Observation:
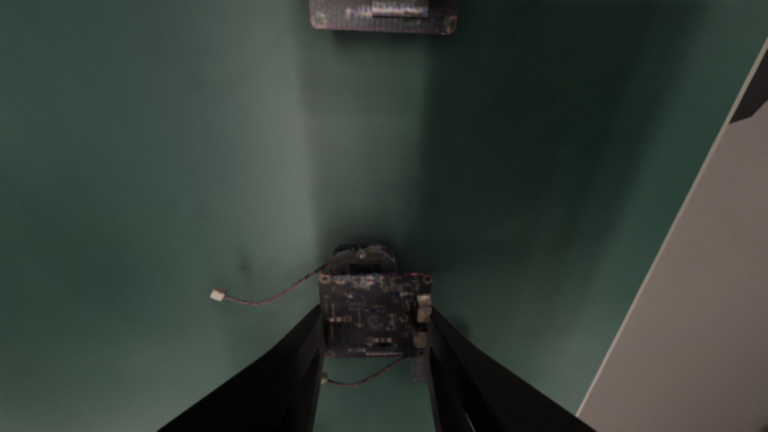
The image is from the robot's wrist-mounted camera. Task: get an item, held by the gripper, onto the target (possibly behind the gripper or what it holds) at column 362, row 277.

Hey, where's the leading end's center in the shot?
[374, 315]

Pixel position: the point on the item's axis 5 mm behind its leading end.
[374, 326]

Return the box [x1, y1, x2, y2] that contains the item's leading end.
[319, 271, 431, 353]

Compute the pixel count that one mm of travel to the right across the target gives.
2.6

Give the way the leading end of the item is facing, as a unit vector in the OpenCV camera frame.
[-0.04, -0.39, 0.92]

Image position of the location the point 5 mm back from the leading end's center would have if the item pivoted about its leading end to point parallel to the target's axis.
[374, 326]

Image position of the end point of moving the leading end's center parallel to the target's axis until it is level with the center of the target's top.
[374, 294]

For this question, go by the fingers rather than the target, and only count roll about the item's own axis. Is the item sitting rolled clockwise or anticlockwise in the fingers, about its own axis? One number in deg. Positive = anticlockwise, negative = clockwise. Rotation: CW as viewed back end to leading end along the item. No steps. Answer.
-1

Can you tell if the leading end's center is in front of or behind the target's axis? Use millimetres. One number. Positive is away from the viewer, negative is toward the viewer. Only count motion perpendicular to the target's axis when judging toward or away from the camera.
8.1

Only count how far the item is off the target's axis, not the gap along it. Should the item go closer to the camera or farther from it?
Closer
